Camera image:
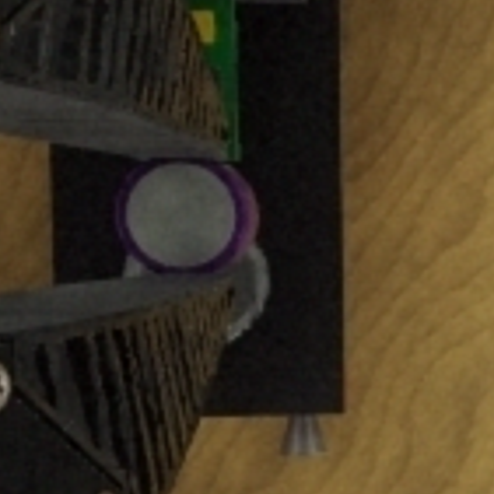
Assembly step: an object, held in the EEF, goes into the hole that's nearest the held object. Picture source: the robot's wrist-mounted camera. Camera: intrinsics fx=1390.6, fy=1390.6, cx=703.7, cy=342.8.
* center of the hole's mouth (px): x=195, y=281
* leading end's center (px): x=195, y=216
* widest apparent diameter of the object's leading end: 128 px
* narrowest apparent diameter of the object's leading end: 121 px
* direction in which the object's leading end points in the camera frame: [-0.16, -0.08, 0.98]
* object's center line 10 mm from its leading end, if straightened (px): x=184, y=215
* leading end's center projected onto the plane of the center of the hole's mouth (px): x=224, y=218
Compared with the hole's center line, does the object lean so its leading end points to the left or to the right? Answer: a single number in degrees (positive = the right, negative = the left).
2
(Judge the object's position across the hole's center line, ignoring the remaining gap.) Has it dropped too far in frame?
No
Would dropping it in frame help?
Yes
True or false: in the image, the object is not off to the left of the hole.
True
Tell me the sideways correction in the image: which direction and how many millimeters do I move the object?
Left, 5 mm
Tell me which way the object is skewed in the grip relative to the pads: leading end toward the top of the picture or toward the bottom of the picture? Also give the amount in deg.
0°
